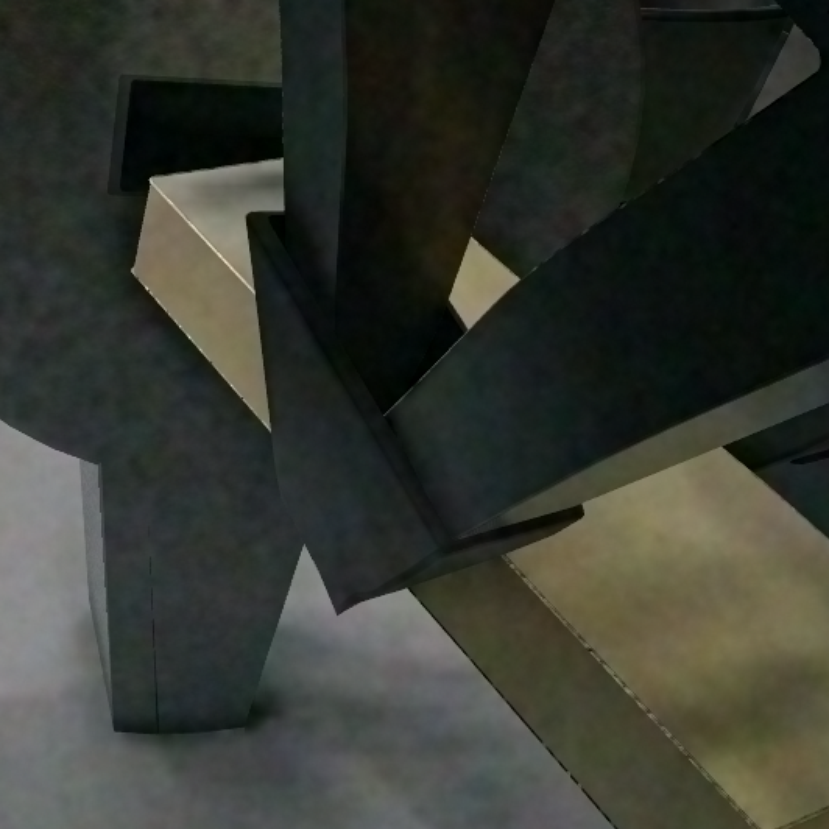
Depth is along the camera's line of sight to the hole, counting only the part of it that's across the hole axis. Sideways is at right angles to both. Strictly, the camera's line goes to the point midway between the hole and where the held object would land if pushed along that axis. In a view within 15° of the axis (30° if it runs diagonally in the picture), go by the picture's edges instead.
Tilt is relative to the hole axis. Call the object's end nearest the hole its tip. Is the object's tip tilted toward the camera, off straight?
Yes.

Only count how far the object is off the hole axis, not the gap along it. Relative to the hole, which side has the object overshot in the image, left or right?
Left

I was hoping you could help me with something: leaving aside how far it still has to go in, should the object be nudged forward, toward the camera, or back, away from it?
forward

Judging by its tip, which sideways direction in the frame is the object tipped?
Left

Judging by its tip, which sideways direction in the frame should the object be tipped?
Right
